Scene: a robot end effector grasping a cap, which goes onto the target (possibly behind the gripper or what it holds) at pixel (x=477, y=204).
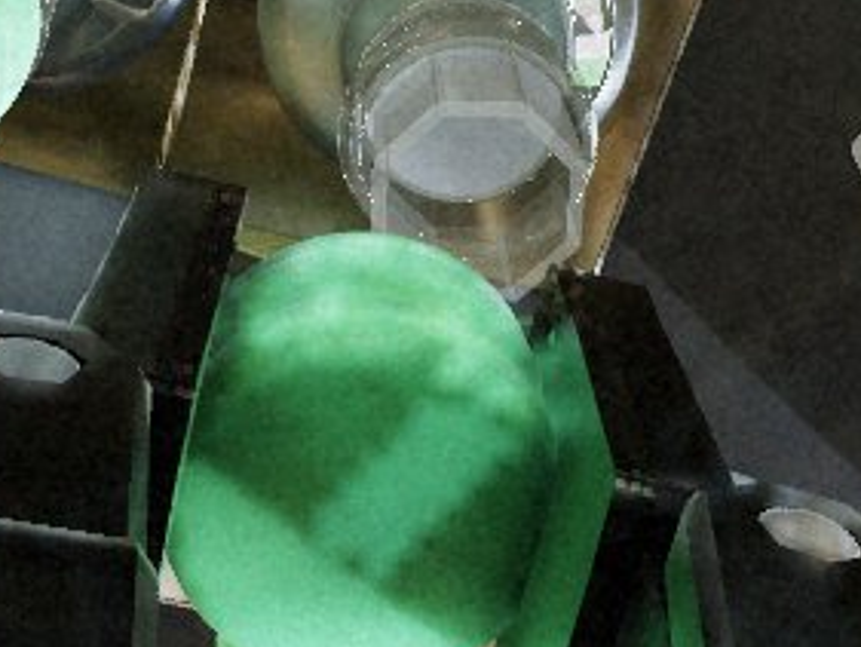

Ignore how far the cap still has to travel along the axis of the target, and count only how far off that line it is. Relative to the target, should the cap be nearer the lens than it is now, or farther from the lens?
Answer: Nearer
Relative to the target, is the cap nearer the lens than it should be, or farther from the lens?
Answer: Farther
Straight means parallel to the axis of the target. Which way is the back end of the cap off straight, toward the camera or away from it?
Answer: Toward the camera, by 4°.
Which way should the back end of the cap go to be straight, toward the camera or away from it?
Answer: Away from the camera, by 4°.
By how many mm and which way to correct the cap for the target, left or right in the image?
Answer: 10.3 mm right
